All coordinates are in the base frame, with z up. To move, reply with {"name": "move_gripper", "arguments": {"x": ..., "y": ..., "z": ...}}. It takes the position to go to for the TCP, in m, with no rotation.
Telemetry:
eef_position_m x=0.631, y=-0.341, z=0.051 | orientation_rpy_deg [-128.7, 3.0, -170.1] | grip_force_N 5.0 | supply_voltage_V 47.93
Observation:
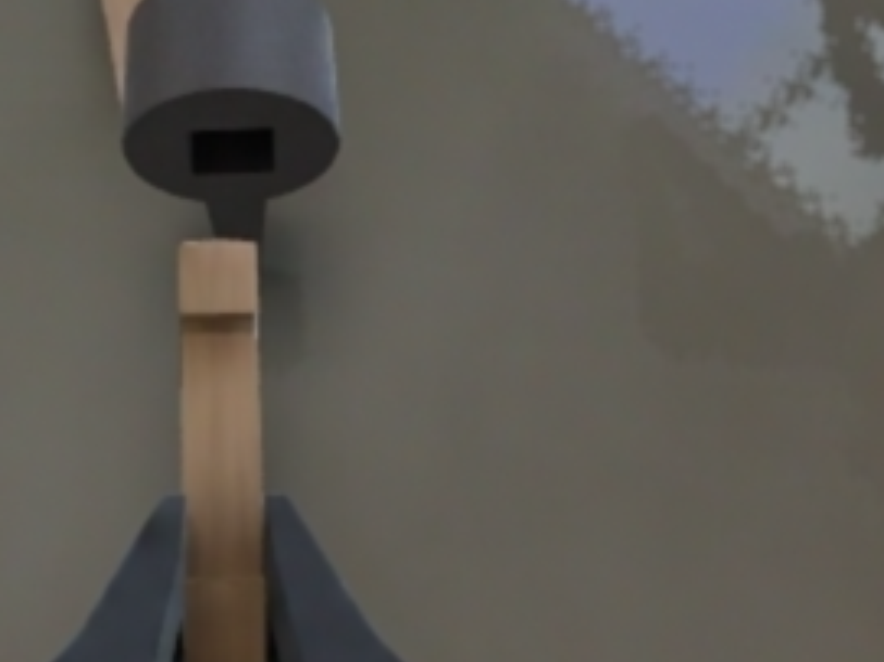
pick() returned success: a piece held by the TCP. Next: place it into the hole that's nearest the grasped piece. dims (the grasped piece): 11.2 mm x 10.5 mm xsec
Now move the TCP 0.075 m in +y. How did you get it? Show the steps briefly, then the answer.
Now at x=0.631, y=-0.341, z=0.051
Move by x=0.000, y=0.075, z=0.000
x: 0.631 + 0.000 = 0.631
y: -0.341 + 0.075 = -0.266
z: 0.051 + 0.000 = 0.051
Answer: {"name": "move_gripper", "arguments": {"x": 0.631, "y": -0.266, "z": 0.051}}
